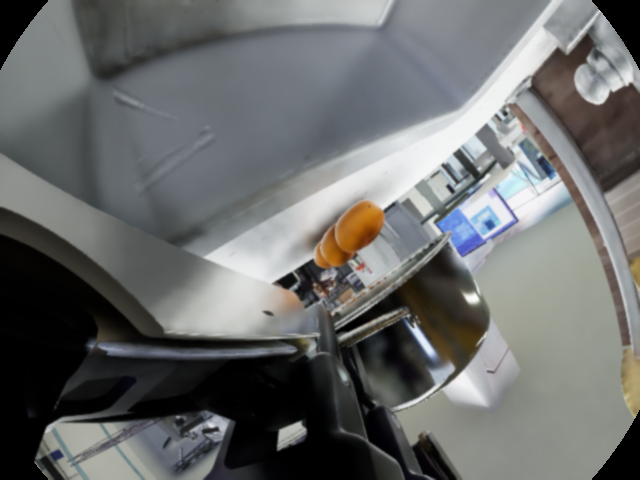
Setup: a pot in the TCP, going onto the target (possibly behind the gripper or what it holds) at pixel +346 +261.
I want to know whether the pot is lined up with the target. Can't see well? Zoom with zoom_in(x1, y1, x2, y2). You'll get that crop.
zoom_in(230, 190, 460, 420)
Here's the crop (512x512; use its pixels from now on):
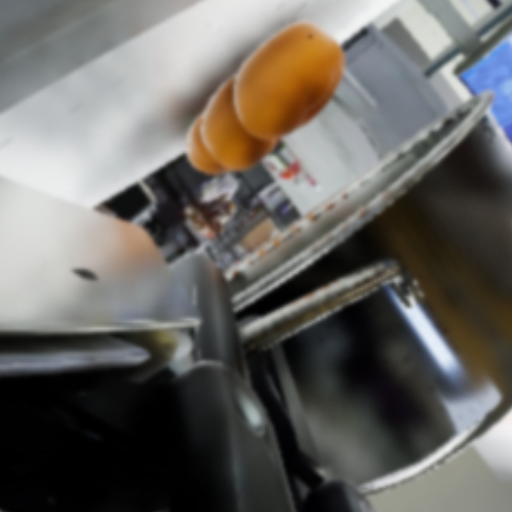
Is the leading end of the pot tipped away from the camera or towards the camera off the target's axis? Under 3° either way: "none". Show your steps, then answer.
Leading end at [308, 223]
50 mm back along its center line: [399, 353]
If it were straight, that would be at [402, 347]
The difference has a component of 4.1 px towards the camera
At about 1.24 px/mm, that's 4.1 / 1.24 = 3.3 mm
Its back end leans asin(3.3 / 50) = 4° that way, so its leading end points away from the camera
Answer: Away
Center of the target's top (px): [259, 159]
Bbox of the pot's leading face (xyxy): [123, 87, 491, 354]
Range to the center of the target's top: 16.8 cm
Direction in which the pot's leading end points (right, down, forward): [-0.57, -0.80, 0.22]
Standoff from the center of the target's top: 24.2 mm
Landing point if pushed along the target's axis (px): [258, 159]
